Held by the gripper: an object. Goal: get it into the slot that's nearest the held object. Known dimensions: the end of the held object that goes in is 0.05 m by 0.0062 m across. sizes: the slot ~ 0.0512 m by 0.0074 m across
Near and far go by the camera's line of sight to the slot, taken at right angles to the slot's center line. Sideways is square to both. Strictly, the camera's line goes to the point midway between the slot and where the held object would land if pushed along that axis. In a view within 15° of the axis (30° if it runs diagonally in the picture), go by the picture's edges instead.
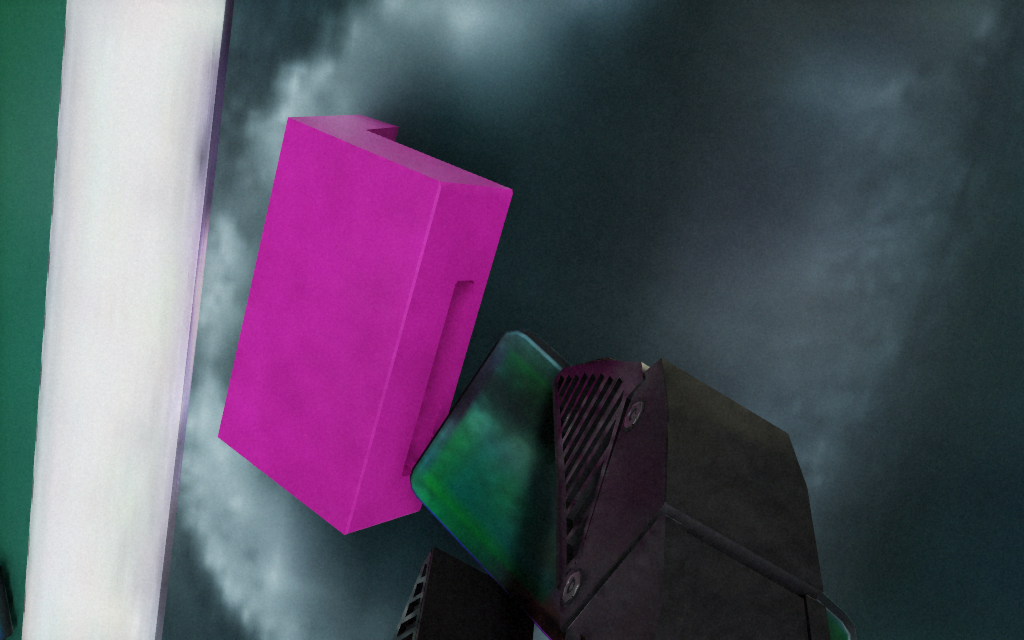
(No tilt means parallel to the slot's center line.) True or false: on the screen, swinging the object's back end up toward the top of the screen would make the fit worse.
False
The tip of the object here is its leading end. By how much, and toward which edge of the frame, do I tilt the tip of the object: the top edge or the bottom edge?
13° toward the bottom edge
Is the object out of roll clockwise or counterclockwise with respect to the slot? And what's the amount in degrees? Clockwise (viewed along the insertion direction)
3° clockwise
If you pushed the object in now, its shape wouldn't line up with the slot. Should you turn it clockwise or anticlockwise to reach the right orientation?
Turn it anticlockwise.
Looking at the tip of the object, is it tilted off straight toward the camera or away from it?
Toward
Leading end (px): [460, 403]
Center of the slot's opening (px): [438, 380]
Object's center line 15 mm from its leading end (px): [504, 446]
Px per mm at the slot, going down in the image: 4.2
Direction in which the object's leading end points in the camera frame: [-0.69, -0.62, 0.37]
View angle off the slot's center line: 55°
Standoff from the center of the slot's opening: 9.1 mm
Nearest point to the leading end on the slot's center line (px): [465, 396]
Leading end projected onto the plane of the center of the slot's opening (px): [433, 387]
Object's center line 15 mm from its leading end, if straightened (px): [509, 432]
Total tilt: 17°
